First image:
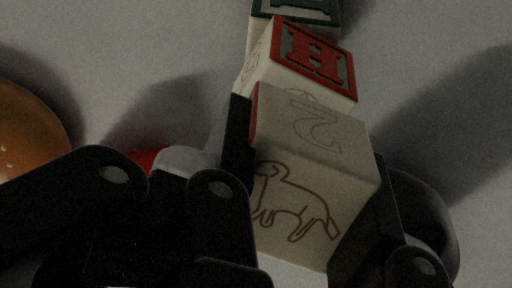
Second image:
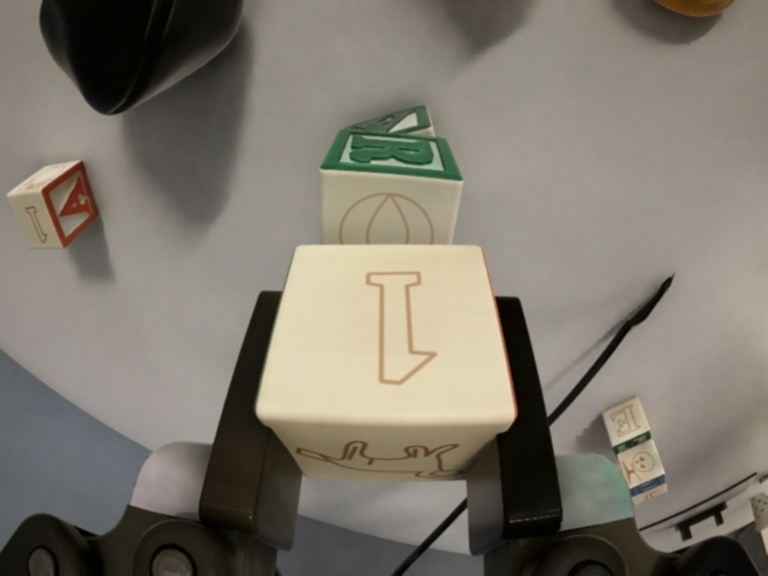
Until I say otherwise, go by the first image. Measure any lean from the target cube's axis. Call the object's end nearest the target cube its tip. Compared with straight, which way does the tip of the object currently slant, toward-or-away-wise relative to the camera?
Away from the camera
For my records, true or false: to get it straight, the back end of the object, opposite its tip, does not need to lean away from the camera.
False
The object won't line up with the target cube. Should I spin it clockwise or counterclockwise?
Spin it 5.2° clockwise.
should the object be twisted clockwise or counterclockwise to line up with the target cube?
clockwise
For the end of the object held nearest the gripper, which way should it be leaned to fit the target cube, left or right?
left
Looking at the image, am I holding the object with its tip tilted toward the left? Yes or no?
Yes
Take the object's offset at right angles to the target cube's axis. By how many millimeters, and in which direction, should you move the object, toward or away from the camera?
3 mm away from the camera
